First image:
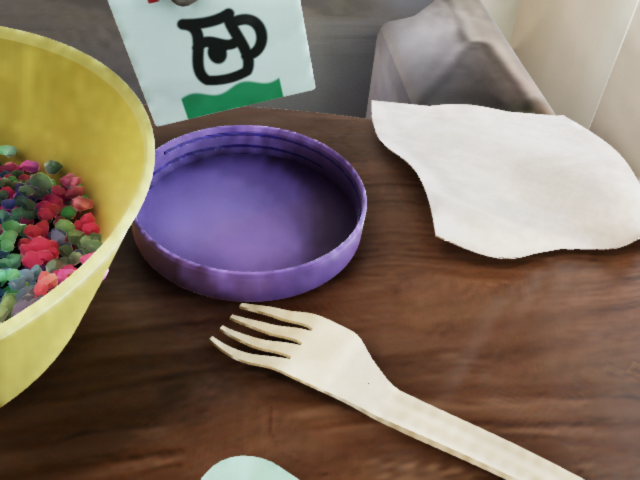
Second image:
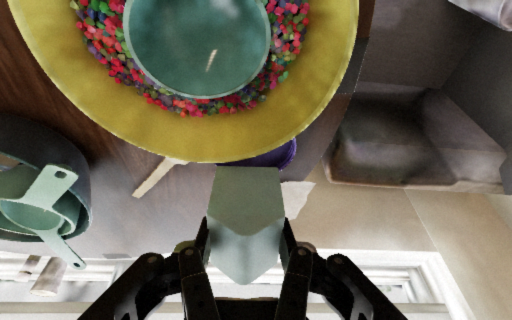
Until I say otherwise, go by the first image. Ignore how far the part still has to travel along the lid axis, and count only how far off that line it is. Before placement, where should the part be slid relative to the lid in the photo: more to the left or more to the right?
It should be slid more to the right.
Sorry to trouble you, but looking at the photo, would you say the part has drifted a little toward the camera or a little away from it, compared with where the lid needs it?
toward
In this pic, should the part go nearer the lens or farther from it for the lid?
Farther
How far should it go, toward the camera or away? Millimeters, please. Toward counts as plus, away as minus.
-7.2 mm
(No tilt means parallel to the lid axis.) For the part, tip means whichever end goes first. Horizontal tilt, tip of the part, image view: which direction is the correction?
Left
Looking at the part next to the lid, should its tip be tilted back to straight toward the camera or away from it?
Its tip should be tilted back toward the camera.
